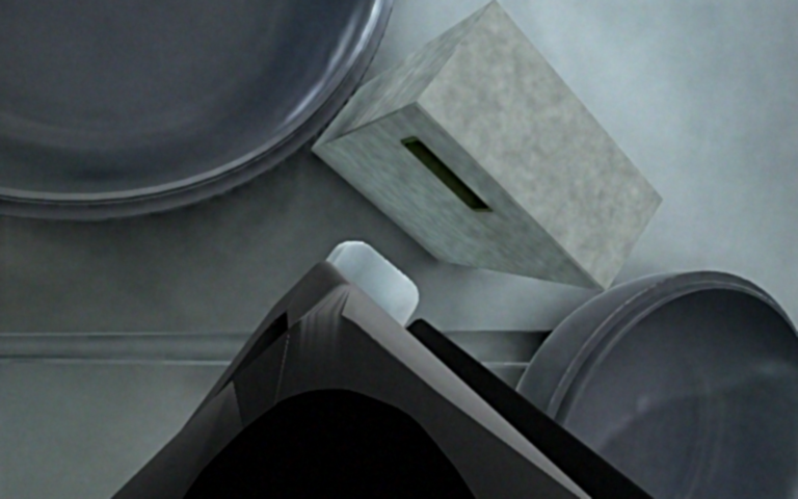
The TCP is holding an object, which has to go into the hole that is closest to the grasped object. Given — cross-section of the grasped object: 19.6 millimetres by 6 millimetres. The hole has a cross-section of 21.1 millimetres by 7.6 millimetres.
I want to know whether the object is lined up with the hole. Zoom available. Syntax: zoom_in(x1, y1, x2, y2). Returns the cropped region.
zoom_in(300, 70, 550, 320)
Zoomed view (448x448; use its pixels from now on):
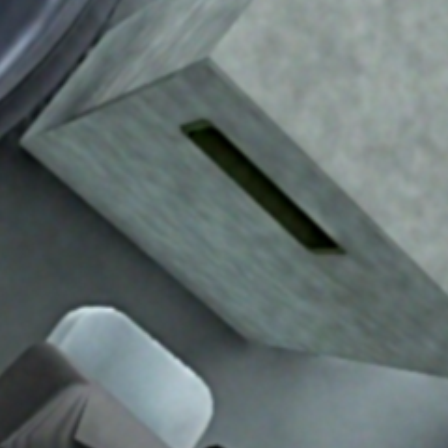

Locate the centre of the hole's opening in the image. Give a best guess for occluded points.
(263, 191)

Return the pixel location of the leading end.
(153, 346)

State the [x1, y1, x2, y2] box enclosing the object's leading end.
[84, 296, 222, 393]

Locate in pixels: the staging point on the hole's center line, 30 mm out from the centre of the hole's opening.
(109, 400)

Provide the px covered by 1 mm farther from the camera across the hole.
3.1

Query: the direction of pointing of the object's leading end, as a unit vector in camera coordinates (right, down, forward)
[0.54, -0.80, 0.28]

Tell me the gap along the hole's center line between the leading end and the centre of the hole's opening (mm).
22.3

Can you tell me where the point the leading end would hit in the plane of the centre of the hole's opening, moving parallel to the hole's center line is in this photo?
(266, 191)

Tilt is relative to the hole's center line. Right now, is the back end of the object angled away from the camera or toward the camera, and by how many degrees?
Toward the camera, 5 degrees

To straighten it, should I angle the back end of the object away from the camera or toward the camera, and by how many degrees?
Away from the camera, 5 degrees

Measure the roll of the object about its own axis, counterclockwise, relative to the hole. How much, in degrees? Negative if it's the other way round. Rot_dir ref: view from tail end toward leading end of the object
-1

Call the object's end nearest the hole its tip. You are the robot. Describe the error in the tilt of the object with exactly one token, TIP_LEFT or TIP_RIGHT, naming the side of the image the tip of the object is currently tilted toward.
TIP_LEFT

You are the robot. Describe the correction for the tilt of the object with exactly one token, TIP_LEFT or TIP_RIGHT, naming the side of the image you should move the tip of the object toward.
TIP_RIGHT
